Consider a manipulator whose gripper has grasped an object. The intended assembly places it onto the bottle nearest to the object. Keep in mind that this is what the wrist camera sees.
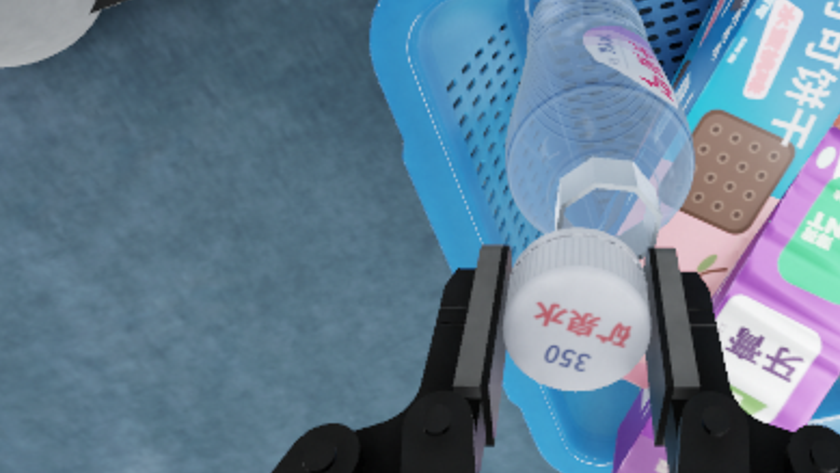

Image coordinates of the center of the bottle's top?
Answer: (607, 229)
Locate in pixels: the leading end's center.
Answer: (577, 287)
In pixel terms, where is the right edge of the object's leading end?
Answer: (645, 282)
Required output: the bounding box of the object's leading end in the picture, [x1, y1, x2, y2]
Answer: [510, 227, 645, 342]
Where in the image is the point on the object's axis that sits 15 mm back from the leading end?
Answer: (577, 328)
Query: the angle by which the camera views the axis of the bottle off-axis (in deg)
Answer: 35°
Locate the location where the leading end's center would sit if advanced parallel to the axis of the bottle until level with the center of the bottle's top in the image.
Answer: (577, 264)
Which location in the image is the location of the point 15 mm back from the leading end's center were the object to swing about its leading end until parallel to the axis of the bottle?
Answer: (579, 332)
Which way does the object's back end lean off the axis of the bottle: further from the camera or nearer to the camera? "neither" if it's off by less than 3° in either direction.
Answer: Nearer
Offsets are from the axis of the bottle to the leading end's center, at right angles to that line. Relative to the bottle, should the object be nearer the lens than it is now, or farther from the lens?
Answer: Nearer
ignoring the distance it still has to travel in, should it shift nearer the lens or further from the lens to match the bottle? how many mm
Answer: nearer the lens, 10 mm
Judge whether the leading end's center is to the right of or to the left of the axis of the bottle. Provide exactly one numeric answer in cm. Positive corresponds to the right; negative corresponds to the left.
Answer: -0.8
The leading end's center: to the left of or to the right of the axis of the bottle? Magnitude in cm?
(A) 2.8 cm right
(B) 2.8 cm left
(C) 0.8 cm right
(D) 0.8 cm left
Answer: D
